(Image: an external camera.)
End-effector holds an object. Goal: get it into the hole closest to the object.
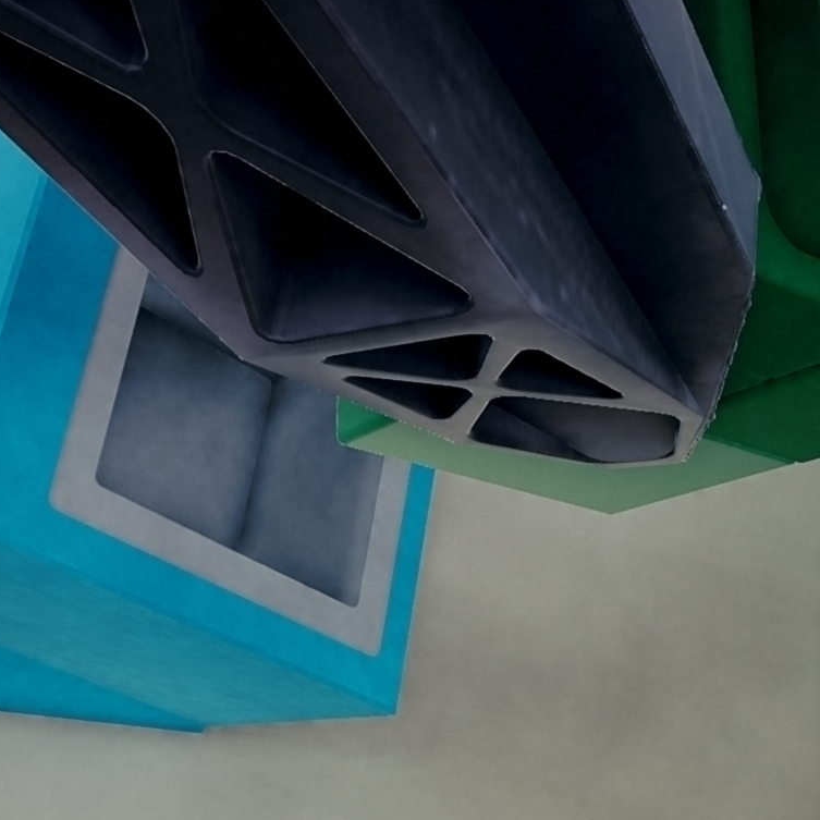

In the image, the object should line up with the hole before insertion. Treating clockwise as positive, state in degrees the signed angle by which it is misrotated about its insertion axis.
-10°
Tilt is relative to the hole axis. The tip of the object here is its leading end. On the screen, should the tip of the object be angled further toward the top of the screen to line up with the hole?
Yes
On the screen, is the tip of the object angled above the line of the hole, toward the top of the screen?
No
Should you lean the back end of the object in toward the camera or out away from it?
away
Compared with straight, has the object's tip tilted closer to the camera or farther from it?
Farther from the camera.
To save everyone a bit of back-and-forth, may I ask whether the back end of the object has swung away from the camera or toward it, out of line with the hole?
Toward
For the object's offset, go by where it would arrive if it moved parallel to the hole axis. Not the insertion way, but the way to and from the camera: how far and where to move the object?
2.7 mm farther from the camera
